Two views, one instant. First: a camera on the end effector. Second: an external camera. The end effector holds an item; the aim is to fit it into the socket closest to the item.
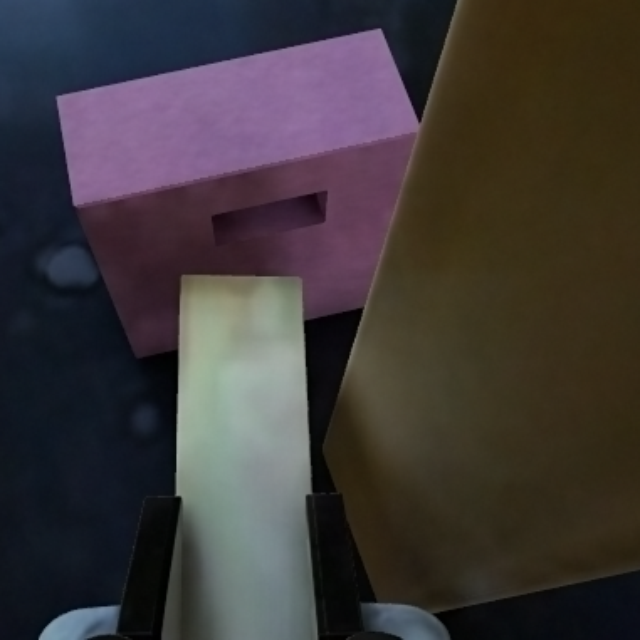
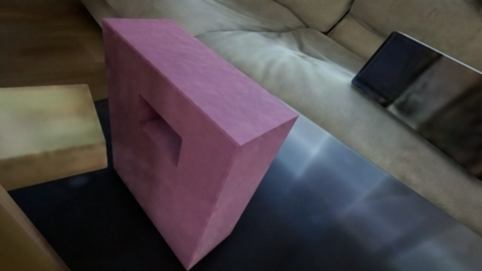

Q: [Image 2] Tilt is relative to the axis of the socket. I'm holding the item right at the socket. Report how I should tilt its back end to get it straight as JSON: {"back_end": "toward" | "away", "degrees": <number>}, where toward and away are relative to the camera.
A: {"back_end": "toward", "degrees": 9}
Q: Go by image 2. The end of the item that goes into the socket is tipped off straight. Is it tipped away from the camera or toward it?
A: toward
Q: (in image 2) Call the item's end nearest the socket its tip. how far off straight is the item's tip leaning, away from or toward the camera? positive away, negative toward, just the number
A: -9°
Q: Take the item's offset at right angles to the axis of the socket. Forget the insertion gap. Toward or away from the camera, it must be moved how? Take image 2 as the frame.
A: Toward the camera
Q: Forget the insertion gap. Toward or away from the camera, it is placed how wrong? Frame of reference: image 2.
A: Too far away from the camera
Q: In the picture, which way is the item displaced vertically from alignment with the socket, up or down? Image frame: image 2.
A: Up
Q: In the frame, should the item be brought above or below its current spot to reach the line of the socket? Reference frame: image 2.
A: Below
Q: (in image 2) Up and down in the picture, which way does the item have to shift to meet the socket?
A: Down
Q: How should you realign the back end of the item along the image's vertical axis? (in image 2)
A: Tilt it down
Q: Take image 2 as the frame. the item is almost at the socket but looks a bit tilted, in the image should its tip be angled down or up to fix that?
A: its tip should be angled up.
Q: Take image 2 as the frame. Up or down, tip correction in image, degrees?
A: Up 9°
